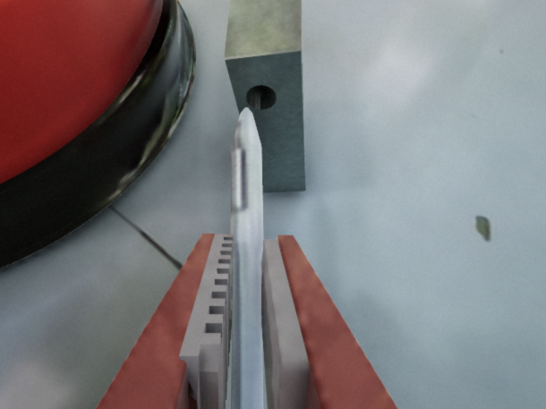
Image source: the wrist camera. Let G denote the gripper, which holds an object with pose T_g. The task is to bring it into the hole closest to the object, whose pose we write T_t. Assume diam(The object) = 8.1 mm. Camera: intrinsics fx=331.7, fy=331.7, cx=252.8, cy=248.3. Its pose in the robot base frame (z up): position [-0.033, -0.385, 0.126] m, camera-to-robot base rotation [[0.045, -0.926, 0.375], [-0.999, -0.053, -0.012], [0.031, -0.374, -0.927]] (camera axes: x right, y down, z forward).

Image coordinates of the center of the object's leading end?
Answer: [246, 108]
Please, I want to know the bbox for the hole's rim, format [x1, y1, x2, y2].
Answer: [246, 85, 276, 109]
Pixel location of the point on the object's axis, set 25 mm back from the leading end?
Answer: [246, 183]
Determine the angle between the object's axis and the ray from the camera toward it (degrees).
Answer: 46 degrees
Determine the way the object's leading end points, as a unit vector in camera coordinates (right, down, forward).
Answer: [-0.01, -0.93, 0.37]
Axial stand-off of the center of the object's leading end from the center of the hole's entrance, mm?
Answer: 4.1 mm
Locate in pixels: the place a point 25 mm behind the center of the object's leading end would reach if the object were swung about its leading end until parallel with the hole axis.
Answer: [241, 182]
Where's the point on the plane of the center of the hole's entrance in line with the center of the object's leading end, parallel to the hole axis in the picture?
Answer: [247, 97]
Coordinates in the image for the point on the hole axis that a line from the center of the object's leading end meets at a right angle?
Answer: [260, 108]
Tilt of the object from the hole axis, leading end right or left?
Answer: Left
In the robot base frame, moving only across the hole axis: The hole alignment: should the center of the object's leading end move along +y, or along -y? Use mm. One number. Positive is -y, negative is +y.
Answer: 4.1
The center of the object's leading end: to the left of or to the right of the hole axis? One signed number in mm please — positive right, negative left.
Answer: -4.1
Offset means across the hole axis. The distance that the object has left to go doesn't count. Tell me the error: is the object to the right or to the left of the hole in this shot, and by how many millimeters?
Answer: To the left, 4.1 millimeters
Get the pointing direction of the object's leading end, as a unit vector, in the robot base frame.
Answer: [1.00, 0.05, 0.01]
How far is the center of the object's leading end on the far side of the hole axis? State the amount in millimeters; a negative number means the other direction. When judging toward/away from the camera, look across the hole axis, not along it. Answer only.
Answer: 0.3
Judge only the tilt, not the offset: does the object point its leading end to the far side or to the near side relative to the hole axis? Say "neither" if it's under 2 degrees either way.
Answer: neither
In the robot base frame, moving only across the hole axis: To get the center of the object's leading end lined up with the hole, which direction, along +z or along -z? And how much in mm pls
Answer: +z, 0.2 mm
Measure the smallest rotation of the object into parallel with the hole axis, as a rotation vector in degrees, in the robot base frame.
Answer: [0, 1, -3]
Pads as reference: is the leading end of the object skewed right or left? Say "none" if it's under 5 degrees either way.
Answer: none
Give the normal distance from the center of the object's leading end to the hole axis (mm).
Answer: 4.1 mm
